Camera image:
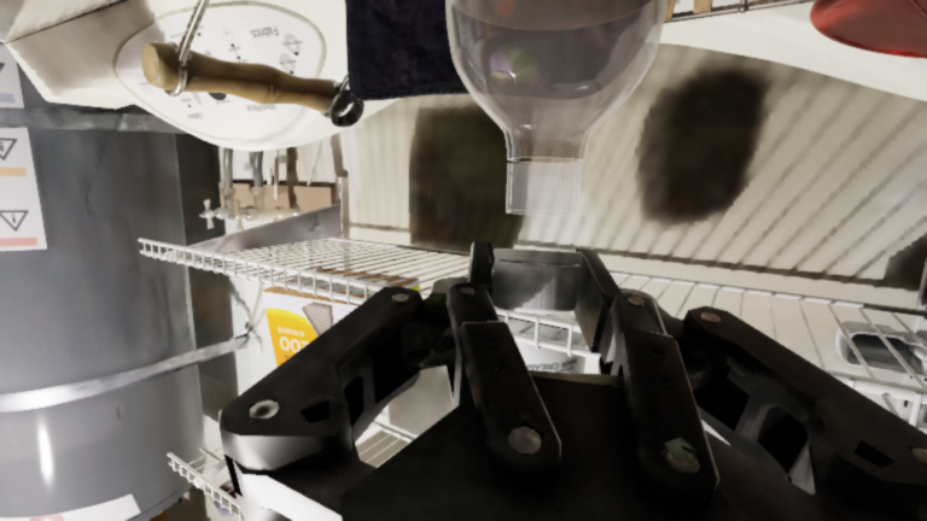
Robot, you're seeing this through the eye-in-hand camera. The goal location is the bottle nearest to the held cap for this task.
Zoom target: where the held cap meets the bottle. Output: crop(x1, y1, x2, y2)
crop(490, 190, 630, 330)
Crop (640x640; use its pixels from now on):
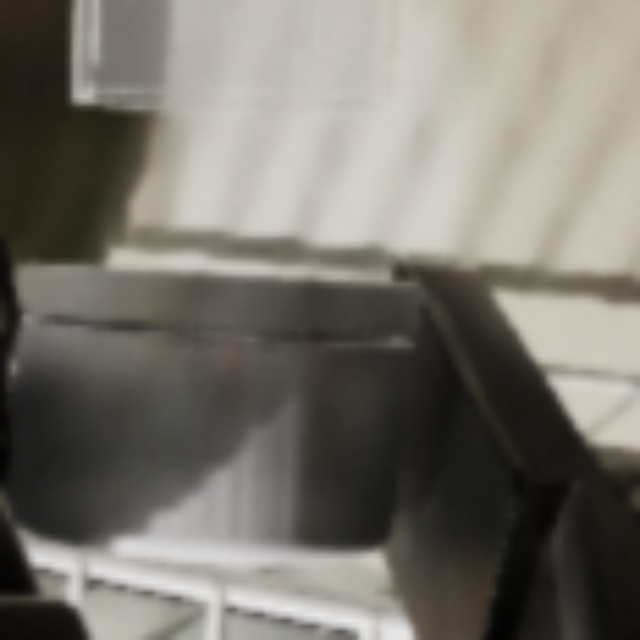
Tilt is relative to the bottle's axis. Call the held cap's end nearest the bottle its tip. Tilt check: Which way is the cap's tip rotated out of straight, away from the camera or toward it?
The tip is rotated 9° away from the camera.
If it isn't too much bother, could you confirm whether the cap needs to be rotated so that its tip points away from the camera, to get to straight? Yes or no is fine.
No
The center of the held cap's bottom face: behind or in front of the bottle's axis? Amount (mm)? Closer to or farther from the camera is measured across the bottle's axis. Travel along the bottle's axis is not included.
Hard to tell from this view: somewhere between 11.0 mm in front and 14.0 mm behind. A closer look or another angle would help.
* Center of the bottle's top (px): [235, 101]
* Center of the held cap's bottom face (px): [216, 273]
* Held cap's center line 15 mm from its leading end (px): [205, 465]
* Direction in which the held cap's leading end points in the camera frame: [0.05, -1.00, -0.04]
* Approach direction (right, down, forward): [0.02, -0.98, -0.18]
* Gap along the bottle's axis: 13.1 mm
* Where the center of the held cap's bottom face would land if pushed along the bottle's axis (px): [225, 103]
